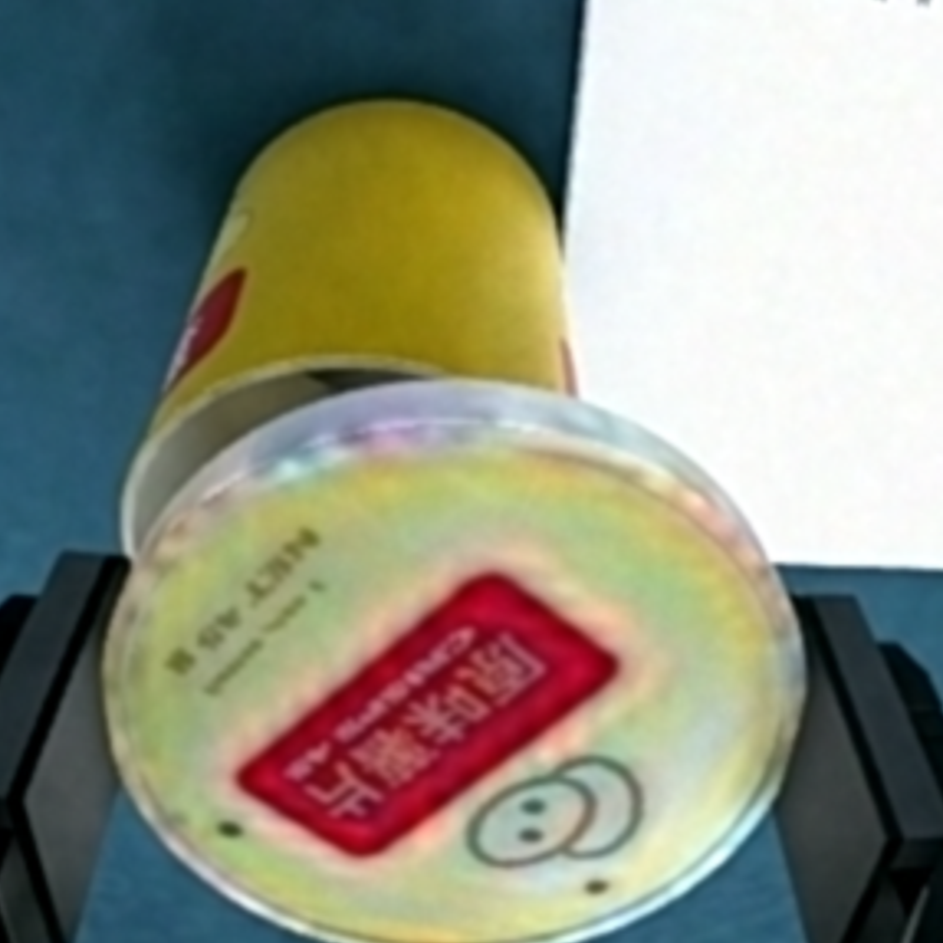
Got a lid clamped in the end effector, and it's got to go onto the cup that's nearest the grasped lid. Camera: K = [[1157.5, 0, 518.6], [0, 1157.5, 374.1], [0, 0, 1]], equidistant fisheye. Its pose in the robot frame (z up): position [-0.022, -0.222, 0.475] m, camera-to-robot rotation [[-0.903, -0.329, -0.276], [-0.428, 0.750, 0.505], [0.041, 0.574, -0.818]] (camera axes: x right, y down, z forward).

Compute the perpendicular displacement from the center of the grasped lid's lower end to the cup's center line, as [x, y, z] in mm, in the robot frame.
[5.3, 19.9, 0.0]
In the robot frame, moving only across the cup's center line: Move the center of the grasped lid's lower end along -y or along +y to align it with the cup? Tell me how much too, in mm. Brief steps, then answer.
Move right ≈ -11.7 mm, along [-0.94, -0.34, 0.00]
Move to the far side ≈ 16.9 mm, along [-0.34, 0.94, 0.00]
y: -11.7 × -0.34 + 16.9 × 0.94 = 19.9 mm
=> 19.9 mm +y
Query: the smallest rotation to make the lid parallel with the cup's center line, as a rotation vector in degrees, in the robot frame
[-11, -4, 0]
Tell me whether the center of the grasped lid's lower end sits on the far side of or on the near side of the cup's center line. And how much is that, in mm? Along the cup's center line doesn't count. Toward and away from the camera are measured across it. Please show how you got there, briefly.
Leading end at (453,688), cup at (361,560)
Gap along the axis ≈ 35.8 mm
Pushed straight on, it lands at (454,470)
Its miss has a component of 94.8 px to the near side
Scale that way ≈ 5.6 px/mm
Offset = 94.8 / 5.6 = 16.9 mm
=> 16.9 mm to the near side
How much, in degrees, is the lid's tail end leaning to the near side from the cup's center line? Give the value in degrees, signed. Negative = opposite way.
12
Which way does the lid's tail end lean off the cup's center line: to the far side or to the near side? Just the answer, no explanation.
Near side
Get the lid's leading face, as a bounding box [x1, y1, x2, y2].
[121, 378, 783, 905]
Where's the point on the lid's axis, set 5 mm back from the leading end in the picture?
(454,718)
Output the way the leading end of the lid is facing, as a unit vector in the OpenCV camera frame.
[-0.06, -0.40, 0.92]
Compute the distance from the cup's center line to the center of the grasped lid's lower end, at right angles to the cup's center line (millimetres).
20.6
